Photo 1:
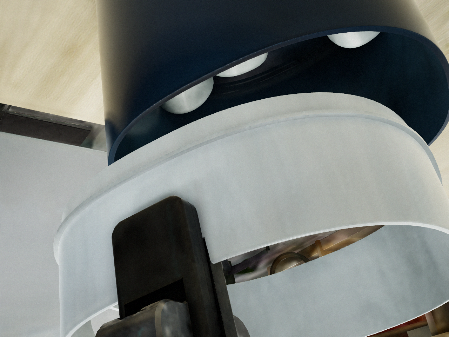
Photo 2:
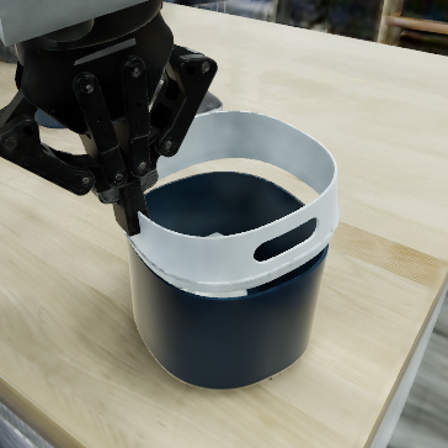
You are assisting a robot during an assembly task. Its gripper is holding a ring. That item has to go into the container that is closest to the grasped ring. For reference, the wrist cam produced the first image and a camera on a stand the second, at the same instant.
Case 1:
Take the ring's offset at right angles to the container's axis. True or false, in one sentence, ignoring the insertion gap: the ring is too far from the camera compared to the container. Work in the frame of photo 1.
False, it is not too far from the camera.

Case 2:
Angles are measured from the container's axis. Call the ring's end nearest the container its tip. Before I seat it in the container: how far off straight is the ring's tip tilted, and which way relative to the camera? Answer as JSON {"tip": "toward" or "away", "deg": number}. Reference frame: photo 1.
{"tip": "away", "deg": 6}

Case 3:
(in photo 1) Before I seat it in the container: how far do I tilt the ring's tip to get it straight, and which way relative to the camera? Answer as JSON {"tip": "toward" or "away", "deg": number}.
{"tip": "toward", "deg": 6}

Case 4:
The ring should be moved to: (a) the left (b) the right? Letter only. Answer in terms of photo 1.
b

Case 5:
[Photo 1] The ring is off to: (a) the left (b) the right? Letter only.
a
